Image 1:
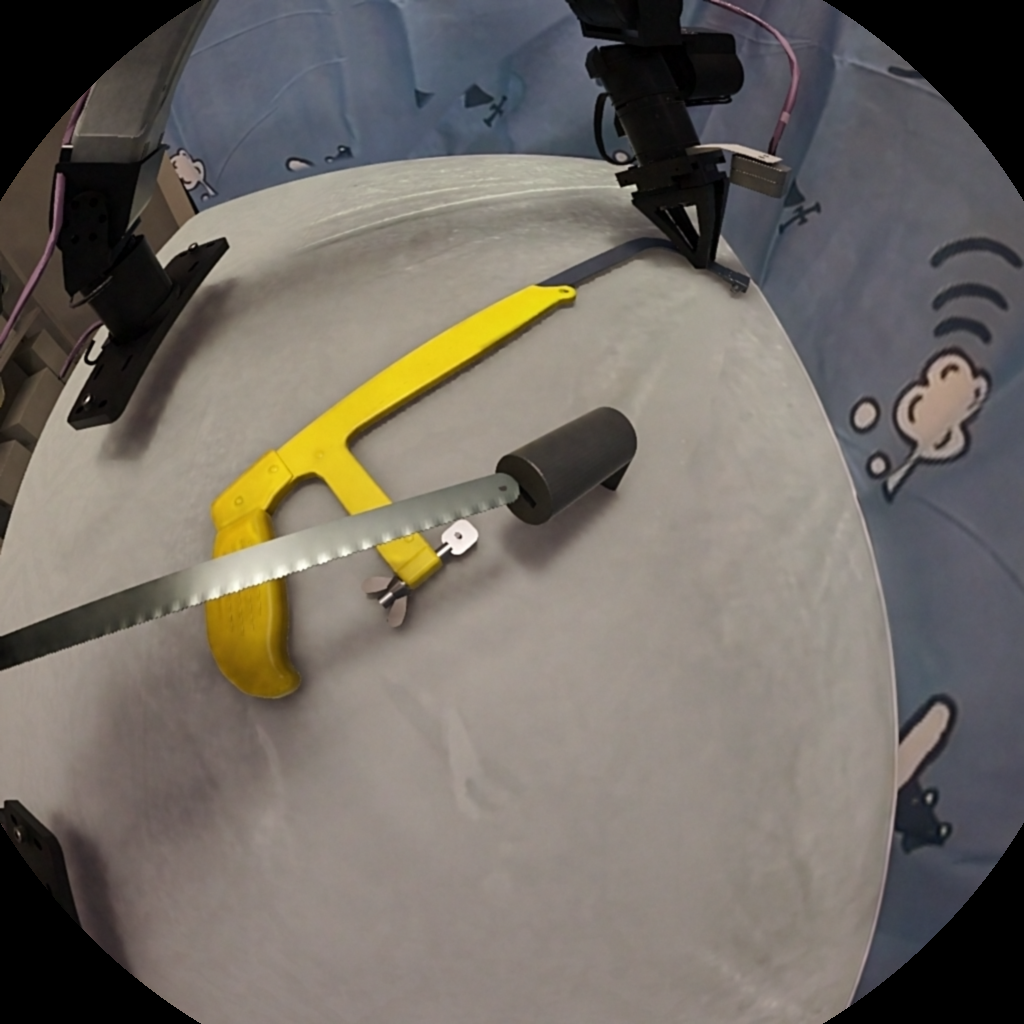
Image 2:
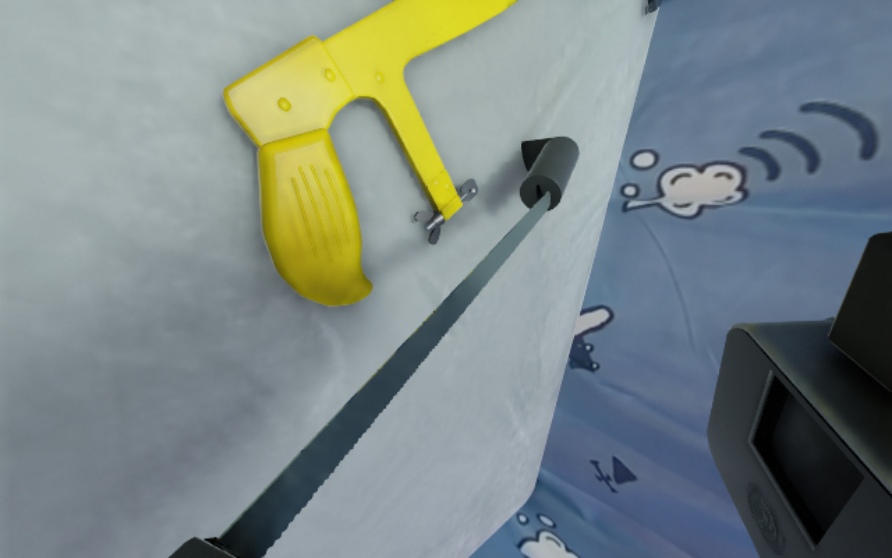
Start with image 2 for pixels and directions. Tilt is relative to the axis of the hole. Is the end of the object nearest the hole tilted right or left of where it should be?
right

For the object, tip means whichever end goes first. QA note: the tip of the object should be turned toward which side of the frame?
Left

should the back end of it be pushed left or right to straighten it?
right

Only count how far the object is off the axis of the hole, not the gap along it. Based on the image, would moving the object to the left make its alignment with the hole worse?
No

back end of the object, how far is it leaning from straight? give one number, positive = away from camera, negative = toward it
-12°

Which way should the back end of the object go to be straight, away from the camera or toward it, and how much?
Away from the camera, 12 degrees.

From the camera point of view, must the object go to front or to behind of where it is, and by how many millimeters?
To behind, 4.2 mm

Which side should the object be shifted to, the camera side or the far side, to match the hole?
The far side, 4.2 mm.

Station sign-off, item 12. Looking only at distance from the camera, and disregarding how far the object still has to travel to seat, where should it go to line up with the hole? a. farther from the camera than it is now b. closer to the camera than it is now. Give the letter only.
a
